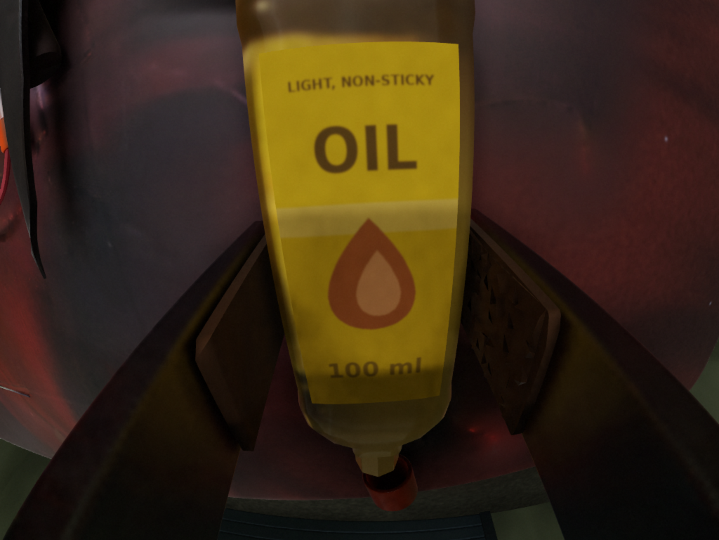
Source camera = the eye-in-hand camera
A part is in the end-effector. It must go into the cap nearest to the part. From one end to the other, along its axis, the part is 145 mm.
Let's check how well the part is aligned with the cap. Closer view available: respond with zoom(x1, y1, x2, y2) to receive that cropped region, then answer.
zoom(260, 330, 460, 530)
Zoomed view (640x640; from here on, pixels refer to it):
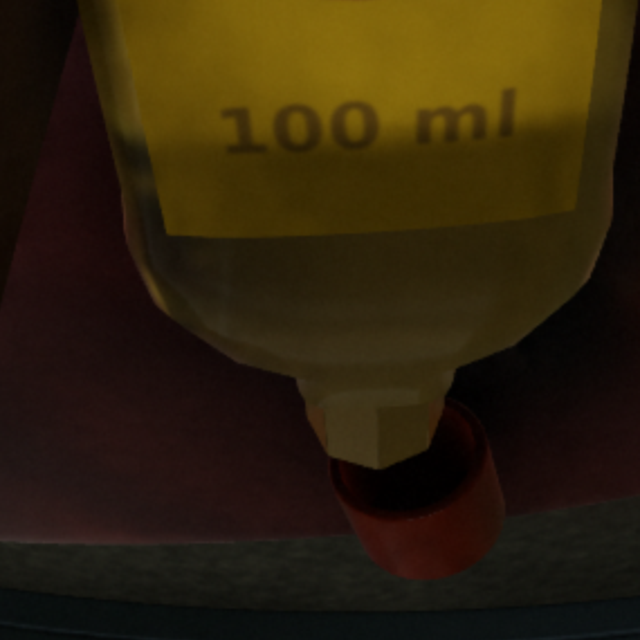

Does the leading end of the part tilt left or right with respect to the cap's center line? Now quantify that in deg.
Left, 10 degrees

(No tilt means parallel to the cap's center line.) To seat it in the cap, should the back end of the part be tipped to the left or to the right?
left

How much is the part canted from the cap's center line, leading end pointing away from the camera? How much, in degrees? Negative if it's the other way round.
6

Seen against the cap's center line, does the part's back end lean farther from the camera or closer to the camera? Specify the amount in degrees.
Closer, 6 degrees

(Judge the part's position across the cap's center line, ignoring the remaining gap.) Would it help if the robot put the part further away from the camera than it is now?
Yes

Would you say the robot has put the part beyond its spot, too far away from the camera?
No
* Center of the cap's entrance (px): (406, 453)
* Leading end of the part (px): (375, 412)
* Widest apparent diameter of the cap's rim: 138 px
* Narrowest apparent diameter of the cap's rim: 109 px
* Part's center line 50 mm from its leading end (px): (363, 111)
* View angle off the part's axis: 31 degrees
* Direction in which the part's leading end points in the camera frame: [0.05, 0.88, 0.46]
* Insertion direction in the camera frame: [0.24, 0.89, 0.40]
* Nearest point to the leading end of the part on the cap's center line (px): (385, 400)
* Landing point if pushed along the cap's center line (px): (396, 465)
